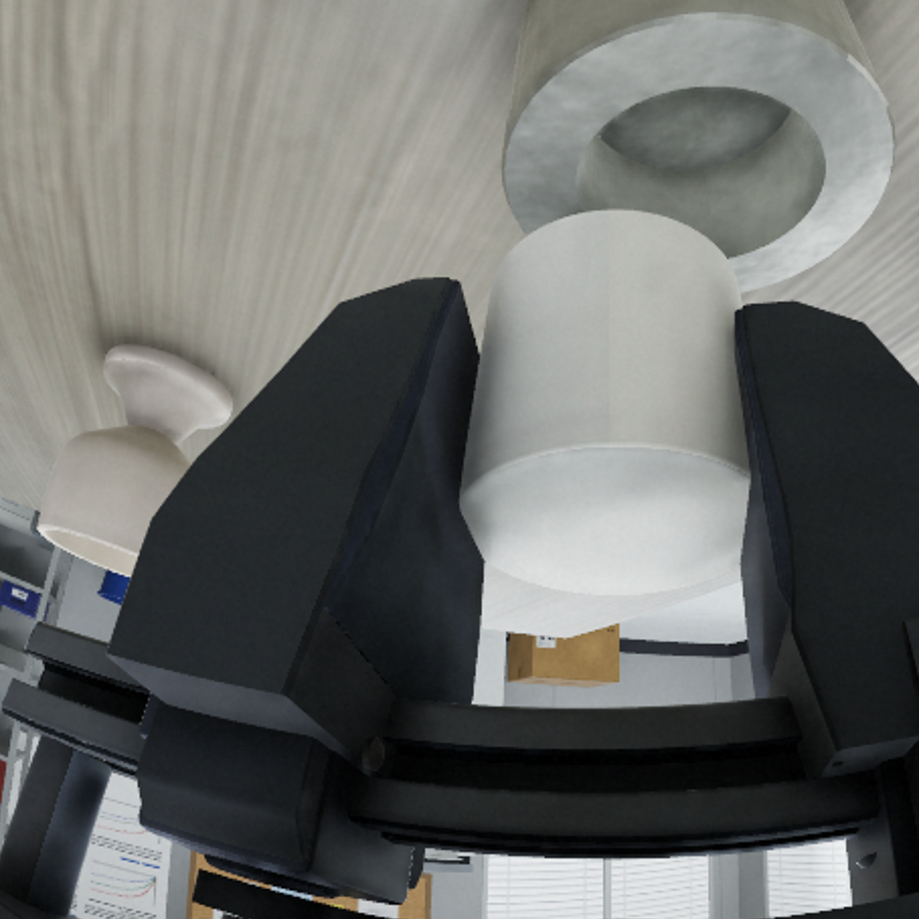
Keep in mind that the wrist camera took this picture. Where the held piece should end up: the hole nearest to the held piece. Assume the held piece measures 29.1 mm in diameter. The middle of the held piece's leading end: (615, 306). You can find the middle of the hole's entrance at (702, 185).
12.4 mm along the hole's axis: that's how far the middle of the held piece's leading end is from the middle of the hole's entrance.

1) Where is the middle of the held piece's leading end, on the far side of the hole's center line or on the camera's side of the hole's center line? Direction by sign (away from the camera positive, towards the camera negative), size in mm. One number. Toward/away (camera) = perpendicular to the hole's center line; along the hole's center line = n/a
6.5

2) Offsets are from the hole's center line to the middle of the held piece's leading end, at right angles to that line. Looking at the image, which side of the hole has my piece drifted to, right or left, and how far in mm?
Left, 11.2 mm

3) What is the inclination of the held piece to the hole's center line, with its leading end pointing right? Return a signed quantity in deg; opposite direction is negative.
-1

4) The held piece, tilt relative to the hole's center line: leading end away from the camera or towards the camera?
Away

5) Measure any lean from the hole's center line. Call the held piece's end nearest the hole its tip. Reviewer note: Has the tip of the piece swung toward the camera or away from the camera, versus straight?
The tip has swung 11° away from the camera.
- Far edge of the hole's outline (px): (701, 262)
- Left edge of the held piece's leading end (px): (493, 313)
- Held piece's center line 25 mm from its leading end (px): (616, 491)
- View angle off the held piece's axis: 45 degrees
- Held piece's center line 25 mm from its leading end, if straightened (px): (616, 511)
